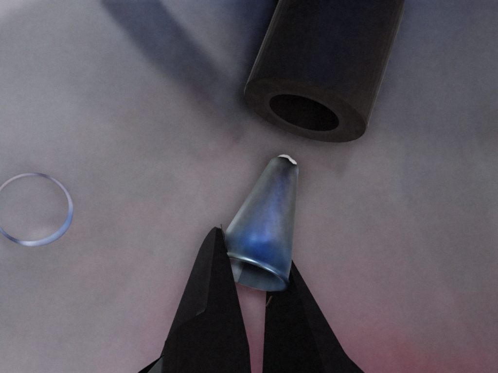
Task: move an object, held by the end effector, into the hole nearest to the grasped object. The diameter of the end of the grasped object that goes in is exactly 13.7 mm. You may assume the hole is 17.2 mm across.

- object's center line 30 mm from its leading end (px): (248, 272)
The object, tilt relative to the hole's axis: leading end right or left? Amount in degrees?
left, 1°
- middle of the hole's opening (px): (303, 113)
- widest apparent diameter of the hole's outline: 73 px
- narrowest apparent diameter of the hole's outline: 30 px
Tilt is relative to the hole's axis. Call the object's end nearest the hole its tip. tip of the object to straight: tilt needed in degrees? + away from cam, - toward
-13°
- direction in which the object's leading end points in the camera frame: [0.31, -0.84, 0.44]
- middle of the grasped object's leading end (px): (287, 158)
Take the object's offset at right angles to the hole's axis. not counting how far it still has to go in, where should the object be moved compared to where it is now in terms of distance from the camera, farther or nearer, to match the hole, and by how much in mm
nearer, 5.8 mm
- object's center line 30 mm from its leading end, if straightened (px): (245, 276)
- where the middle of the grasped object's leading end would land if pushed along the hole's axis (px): (299, 122)
